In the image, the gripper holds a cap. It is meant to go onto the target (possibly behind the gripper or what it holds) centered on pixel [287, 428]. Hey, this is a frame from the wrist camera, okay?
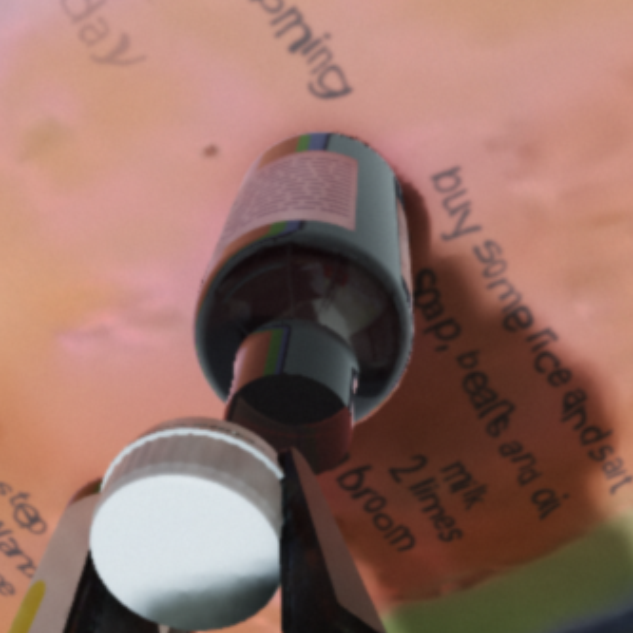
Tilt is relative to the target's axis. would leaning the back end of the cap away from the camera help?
yes
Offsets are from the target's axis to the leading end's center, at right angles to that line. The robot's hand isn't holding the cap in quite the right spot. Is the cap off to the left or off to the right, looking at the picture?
It's off to the left.
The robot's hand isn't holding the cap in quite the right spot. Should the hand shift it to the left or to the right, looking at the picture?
It should shift it to the right.
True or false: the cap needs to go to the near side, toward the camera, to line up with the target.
True
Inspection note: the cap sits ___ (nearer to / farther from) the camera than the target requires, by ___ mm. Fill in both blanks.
Farther from, 5.8 mm
